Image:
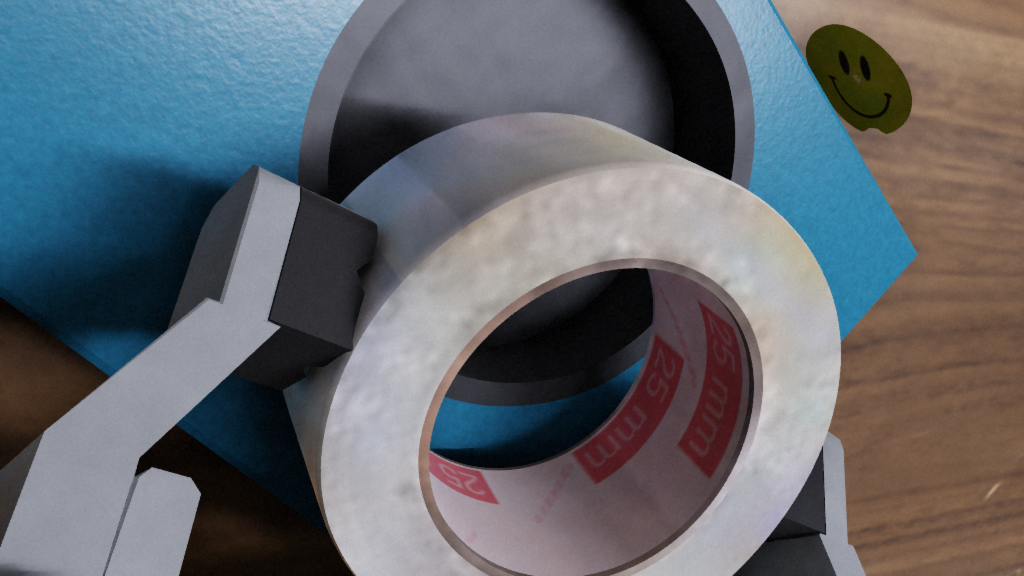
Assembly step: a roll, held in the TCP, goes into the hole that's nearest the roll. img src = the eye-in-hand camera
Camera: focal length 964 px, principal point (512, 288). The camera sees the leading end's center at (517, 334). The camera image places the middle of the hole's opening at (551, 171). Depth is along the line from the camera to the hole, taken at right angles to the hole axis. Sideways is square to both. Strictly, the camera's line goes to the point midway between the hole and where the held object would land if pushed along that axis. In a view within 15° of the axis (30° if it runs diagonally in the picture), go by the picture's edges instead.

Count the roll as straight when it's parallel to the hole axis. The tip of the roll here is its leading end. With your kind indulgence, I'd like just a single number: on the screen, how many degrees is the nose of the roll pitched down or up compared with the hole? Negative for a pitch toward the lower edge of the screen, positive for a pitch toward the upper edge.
+7°
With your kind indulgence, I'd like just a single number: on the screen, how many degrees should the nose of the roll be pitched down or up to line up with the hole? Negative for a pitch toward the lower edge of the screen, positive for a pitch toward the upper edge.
-7°
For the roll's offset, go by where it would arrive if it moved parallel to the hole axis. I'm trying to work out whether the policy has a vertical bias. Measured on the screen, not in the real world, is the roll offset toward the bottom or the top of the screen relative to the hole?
Bottom
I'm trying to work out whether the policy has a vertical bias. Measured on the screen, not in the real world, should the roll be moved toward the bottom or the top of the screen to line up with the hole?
Top
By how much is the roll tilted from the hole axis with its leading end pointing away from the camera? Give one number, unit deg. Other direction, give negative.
3
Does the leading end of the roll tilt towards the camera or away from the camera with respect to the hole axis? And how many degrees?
away, 3 degrees
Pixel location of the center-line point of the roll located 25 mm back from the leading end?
(589, 418)
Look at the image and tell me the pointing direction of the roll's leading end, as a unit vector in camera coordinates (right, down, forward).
[-0.34, -0.36, 0.87]
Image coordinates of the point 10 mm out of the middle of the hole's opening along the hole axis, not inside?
(584, 183)
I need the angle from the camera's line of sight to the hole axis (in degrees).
30 degrees
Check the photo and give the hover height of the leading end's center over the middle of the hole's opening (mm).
11.2 mm
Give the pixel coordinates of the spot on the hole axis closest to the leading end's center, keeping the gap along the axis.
(588, 185)
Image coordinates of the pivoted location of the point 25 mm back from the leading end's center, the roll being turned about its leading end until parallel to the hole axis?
(608, 401)
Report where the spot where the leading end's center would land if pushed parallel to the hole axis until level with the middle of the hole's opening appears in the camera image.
(485, 311)
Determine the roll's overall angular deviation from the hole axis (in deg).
7 degrees
